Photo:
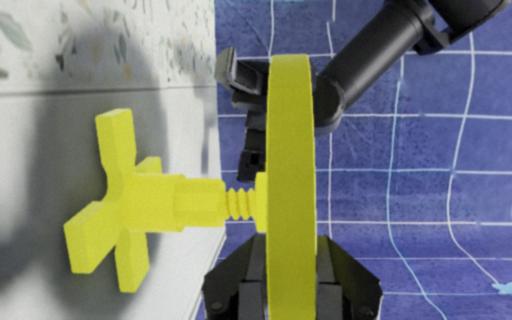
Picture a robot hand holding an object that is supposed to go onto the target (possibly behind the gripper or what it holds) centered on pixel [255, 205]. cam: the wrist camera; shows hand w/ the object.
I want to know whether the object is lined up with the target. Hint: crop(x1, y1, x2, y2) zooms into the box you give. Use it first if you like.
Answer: crop(220, 150, 320, 250)
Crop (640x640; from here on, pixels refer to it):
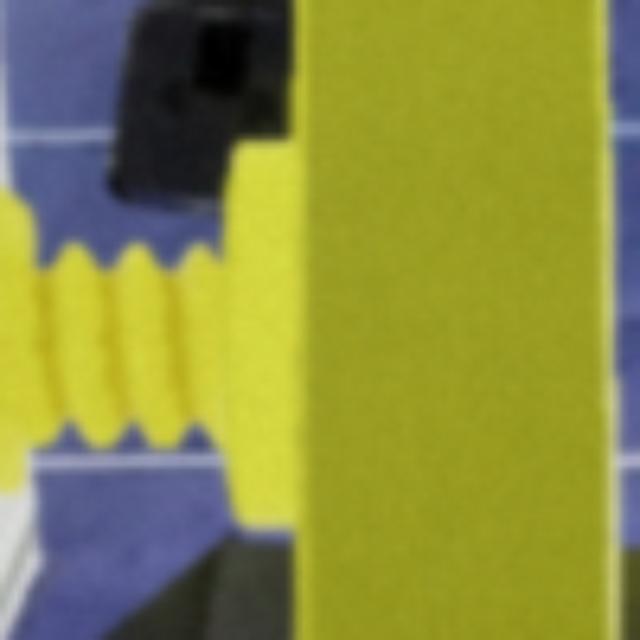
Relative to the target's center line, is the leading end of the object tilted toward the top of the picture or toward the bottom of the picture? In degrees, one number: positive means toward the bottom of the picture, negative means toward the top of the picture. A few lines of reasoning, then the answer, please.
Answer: Leading end at [240, 332]
30 mm back along its center line: [521, 331]
If it were straight, that would be at [520, 336]
The difference has a component of 4.2 px toward the top of the picture
At about 9.46 px/mm, that's 4.2 / 9.46 = 0.4 mm
Its tail end leans asin(0.4 / 30) = 1° that way, so its leading end points toward the bottom of the picture
Final answer: 1
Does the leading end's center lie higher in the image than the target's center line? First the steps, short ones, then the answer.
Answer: Leading end at [240, 332], target at [225, 358]
Gap along the axis ≈ 1.7 mm
Pushed straight on, it lands at [224, 331]
Its miss has a component of 26.2 px toward the top of the picture
Scale that way ≈ 9.34 px/mm
Offset = 26.2 / 9.34 = 2.8 mm
Final answer: Yes
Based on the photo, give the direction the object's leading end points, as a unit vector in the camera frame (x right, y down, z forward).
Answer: [-1.00, 0.01, 0.10]
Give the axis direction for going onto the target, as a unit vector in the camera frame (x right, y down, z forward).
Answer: [-1.00, -0.01, 0.07]
